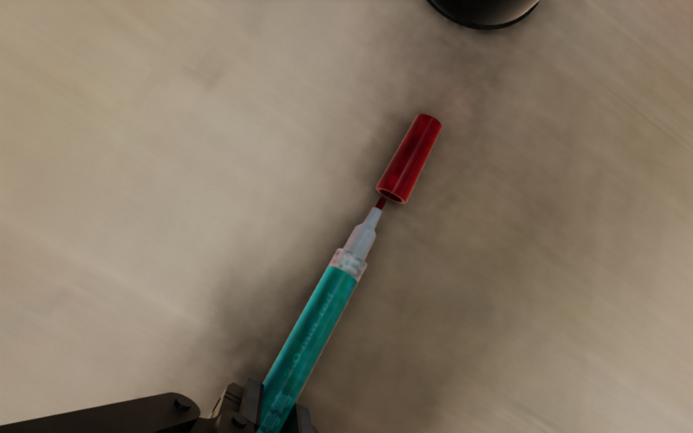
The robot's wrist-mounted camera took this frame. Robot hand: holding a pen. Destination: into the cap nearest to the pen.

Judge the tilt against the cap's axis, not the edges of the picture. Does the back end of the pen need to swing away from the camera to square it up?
Yes
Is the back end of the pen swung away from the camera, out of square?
No
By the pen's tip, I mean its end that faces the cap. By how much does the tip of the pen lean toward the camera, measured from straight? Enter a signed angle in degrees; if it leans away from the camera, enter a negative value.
-12°
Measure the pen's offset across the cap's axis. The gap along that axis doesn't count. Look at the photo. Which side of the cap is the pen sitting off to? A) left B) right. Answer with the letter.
A
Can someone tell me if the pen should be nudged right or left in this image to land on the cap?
It should be nudged right.
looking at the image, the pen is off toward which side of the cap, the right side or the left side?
the left side
